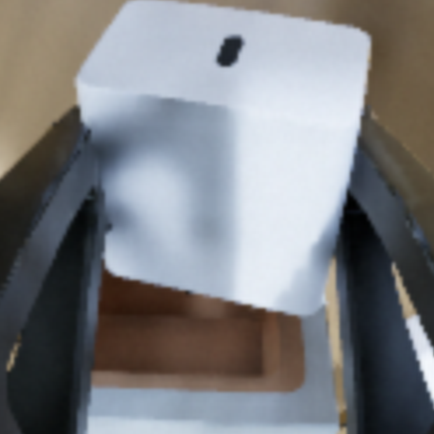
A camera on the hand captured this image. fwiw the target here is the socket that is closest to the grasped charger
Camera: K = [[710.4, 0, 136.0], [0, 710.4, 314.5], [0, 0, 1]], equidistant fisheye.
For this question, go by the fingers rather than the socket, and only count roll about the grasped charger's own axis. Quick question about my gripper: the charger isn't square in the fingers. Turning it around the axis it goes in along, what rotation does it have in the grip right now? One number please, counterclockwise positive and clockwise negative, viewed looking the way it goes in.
-15°
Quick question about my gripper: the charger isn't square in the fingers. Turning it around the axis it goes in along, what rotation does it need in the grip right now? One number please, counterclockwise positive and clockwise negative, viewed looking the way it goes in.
15°
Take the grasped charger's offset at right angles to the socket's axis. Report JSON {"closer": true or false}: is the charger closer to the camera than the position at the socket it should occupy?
{"closer": false}
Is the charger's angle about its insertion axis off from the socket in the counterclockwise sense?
No.
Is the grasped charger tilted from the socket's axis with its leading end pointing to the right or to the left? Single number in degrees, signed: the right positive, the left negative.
+3
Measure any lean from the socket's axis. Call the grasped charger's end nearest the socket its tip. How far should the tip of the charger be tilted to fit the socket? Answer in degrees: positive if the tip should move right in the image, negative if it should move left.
-3°
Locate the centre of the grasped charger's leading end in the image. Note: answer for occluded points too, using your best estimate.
[222, 294]
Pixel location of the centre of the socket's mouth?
[174, 313]
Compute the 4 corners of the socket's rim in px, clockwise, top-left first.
[78, 256], [273, 263], [281, 378], [63, 370]
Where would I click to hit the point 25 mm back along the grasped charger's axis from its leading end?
[226, 209]
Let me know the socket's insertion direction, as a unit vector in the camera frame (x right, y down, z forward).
[0.02, 0.58, 0.82]
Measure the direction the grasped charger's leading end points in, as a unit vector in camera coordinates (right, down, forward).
[0.07, 0.58, 0.81]
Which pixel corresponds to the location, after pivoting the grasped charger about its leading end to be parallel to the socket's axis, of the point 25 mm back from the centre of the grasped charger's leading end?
[233, 210]
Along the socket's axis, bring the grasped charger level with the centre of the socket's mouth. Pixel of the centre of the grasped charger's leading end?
[221, 304]
